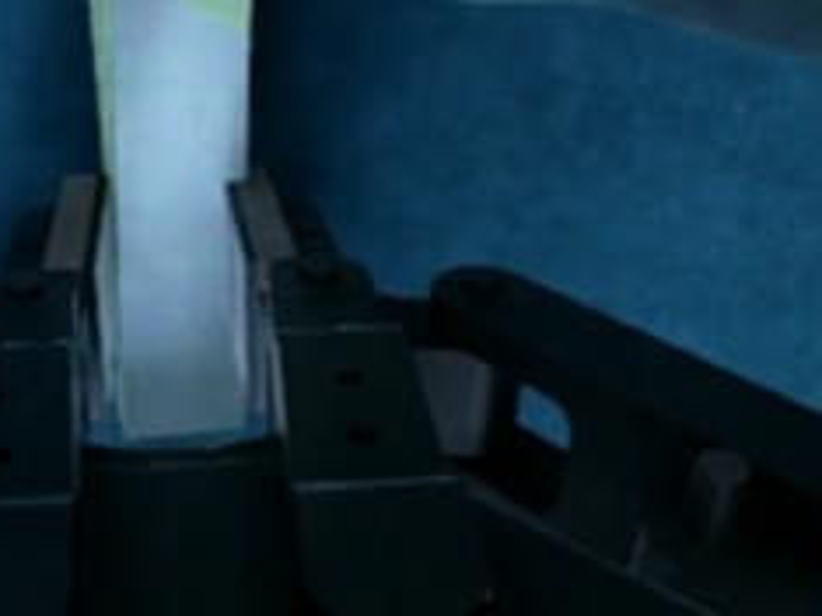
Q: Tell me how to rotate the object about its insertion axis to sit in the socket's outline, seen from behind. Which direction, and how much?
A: Clockwise, 5 degrees
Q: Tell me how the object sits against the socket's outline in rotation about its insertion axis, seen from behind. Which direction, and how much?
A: Counterclockwise, 5 degrees
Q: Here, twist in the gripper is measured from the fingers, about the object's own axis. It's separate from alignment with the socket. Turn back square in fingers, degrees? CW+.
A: +7°
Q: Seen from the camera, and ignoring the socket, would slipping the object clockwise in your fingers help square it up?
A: Yes
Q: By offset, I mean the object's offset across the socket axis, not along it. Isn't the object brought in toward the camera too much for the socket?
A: No
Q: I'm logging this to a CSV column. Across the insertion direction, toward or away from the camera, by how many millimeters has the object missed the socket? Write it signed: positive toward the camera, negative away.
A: -7
